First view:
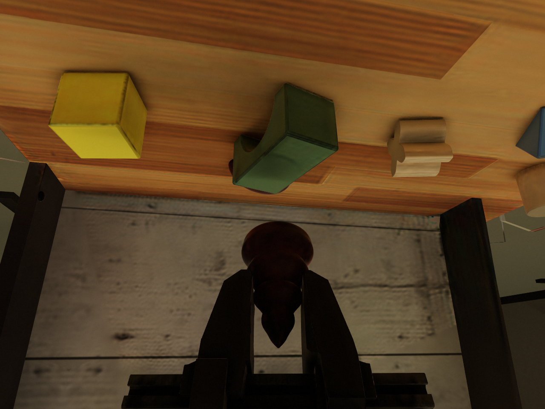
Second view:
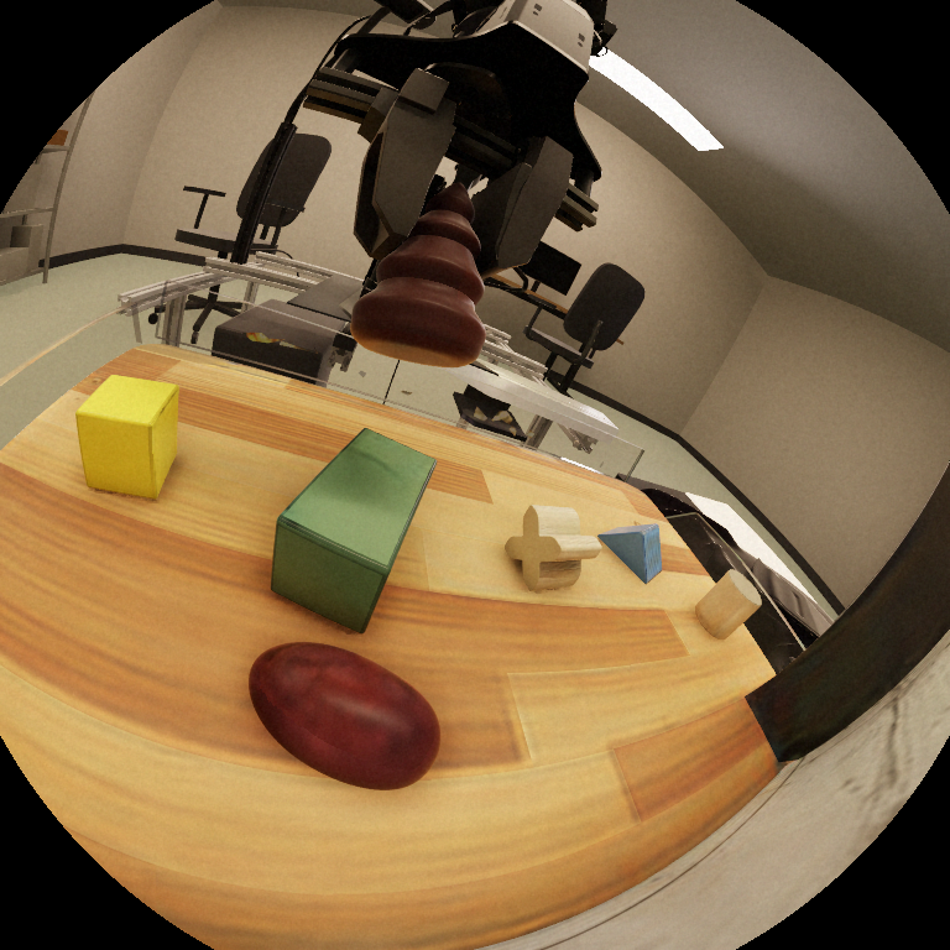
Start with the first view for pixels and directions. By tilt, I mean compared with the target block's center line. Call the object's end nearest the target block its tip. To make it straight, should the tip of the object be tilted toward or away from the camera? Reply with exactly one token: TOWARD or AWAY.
TOWARD
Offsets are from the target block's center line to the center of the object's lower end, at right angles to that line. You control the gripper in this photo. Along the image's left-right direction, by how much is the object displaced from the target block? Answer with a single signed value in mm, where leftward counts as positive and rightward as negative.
+2.2 mm
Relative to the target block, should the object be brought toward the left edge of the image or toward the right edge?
It should be brought toward the right edge.
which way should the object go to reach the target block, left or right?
right
